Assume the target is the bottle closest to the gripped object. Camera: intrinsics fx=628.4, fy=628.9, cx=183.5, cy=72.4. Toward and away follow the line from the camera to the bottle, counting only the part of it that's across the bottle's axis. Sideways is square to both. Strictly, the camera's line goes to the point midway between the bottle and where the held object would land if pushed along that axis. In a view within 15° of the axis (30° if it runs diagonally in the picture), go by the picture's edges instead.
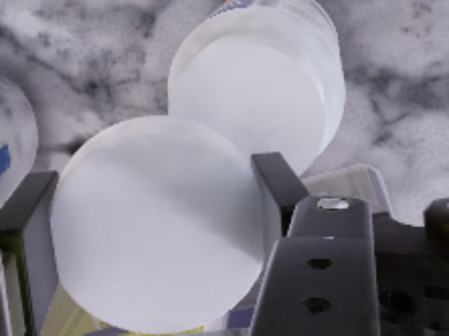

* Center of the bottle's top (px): (244, 121)
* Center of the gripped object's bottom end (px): (158, 214)
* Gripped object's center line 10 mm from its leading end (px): (158, 237)
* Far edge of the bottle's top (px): (213, 186)
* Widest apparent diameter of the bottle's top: 159 px
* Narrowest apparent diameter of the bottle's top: 147 px
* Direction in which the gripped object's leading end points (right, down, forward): [-0.02, -0.25, 0.97]
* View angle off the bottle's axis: 19°
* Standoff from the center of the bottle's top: 29.4 mm
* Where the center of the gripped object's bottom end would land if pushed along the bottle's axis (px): (184, 165)

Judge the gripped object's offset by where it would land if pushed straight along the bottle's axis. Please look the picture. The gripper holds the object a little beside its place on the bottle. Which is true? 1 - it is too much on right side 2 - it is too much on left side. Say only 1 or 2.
2

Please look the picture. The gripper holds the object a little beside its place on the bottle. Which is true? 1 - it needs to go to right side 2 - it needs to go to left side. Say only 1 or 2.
1

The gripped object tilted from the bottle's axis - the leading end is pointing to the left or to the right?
Left

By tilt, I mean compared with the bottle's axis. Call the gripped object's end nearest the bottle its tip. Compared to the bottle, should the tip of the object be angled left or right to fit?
Right.

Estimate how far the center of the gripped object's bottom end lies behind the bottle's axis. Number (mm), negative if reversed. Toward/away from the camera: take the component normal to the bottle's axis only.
18.5

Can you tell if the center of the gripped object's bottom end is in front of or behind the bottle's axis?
Behind
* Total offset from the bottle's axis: 20.7 mm
